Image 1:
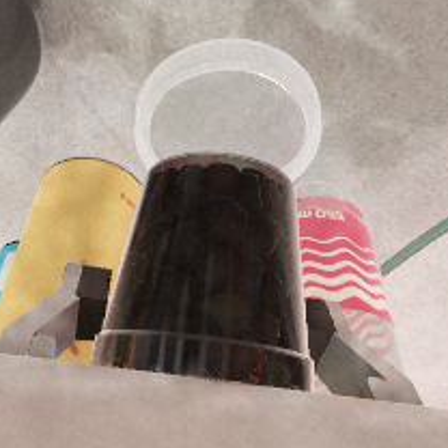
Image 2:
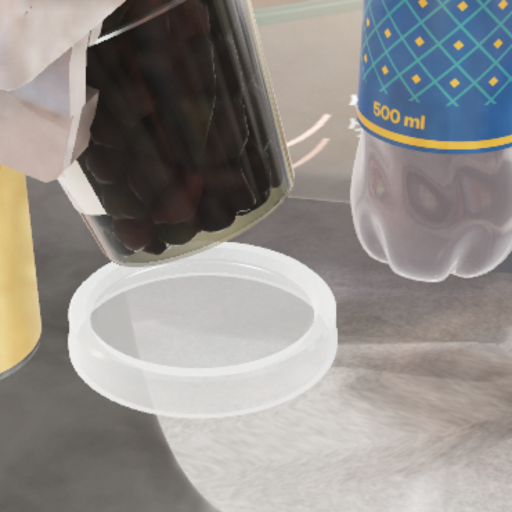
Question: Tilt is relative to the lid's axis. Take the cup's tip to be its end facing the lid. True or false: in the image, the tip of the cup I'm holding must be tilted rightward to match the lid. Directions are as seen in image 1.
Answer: False

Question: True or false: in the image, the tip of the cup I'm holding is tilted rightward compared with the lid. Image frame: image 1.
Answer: True

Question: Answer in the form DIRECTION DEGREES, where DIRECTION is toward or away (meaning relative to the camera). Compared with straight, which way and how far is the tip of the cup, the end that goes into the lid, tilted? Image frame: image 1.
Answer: toward 21

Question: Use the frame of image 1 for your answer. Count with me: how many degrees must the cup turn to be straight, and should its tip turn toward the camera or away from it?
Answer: 21 degrees, away from the camera.

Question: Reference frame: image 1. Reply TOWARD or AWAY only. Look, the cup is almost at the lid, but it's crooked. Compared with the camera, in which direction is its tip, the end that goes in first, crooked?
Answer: TOWARD

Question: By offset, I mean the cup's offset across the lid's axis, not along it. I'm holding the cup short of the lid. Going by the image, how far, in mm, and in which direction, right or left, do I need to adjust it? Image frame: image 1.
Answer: 2.7 mm, right

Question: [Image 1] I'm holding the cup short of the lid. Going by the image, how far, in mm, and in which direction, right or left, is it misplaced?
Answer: 2.7 mm, left

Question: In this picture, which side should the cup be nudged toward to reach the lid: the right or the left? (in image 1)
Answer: It should be nudged toward the right.
